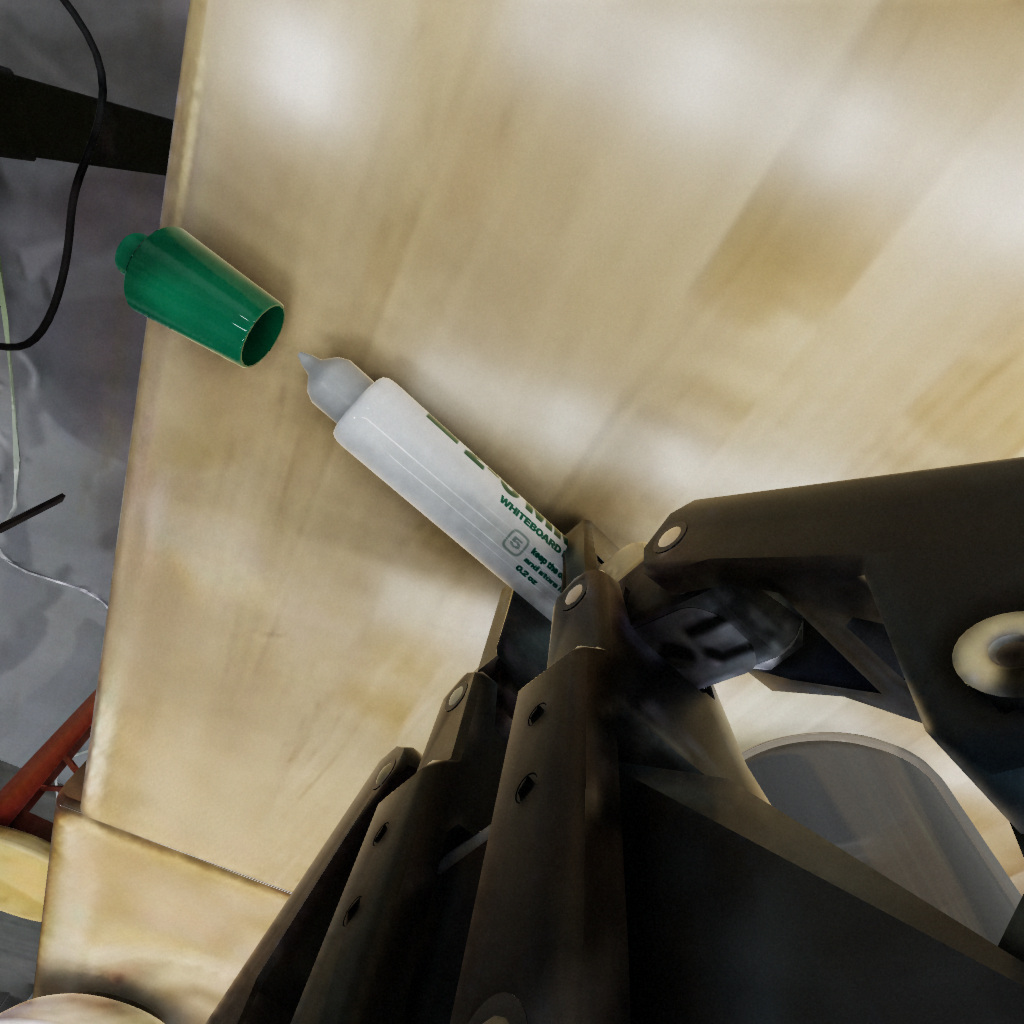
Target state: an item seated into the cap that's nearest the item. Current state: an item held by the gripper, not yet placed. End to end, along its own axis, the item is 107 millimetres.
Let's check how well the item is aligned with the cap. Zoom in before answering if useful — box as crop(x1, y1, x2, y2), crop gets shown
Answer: crop(210, 150, 600, 540)
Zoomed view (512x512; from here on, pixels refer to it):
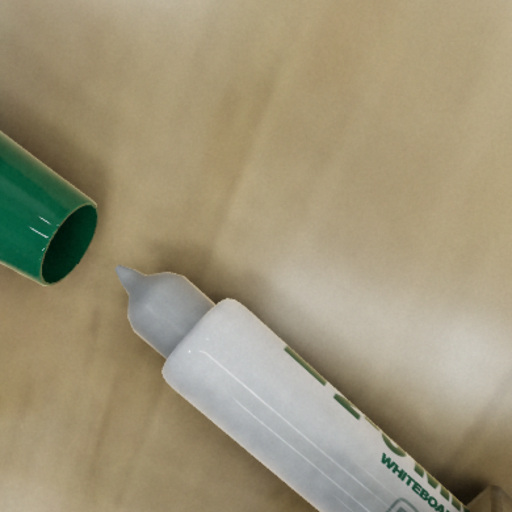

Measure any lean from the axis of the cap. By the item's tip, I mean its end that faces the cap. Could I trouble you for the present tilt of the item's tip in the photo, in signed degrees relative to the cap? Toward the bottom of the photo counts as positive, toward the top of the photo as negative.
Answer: -9°

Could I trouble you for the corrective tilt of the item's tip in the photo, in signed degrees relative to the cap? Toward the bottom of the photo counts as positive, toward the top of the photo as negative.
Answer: +9°

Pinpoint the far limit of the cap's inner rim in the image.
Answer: [84, 253]

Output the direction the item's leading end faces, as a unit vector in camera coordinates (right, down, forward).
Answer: [-0.72, -0.64, -0.25]

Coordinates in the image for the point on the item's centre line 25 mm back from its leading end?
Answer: [242, 376]

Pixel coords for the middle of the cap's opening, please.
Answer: [70, 244]

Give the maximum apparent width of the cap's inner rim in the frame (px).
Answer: 89

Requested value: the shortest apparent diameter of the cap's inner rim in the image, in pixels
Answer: 35

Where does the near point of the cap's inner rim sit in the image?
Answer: [54, 234]

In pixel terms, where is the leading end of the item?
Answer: [117, 267]

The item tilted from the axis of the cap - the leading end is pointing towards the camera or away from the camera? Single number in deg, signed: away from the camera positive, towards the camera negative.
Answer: -3

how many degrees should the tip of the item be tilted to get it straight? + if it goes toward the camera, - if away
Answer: -3°

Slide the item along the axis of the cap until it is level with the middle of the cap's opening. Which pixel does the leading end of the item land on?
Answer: [73, 239]
